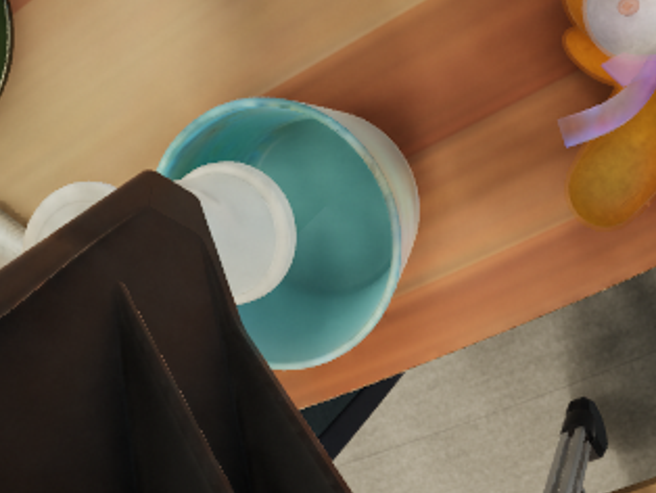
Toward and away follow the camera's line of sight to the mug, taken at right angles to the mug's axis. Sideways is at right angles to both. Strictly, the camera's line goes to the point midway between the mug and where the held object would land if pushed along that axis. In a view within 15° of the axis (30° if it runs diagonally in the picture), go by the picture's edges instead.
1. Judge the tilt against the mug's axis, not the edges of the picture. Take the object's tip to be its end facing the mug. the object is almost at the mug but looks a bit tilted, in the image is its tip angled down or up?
its tip is angled down.

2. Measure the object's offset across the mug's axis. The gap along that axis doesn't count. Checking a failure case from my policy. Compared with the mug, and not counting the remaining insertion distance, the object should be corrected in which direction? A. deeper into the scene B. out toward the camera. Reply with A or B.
B

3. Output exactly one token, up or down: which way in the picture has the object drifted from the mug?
up

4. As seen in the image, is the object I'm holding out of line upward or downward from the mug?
upward
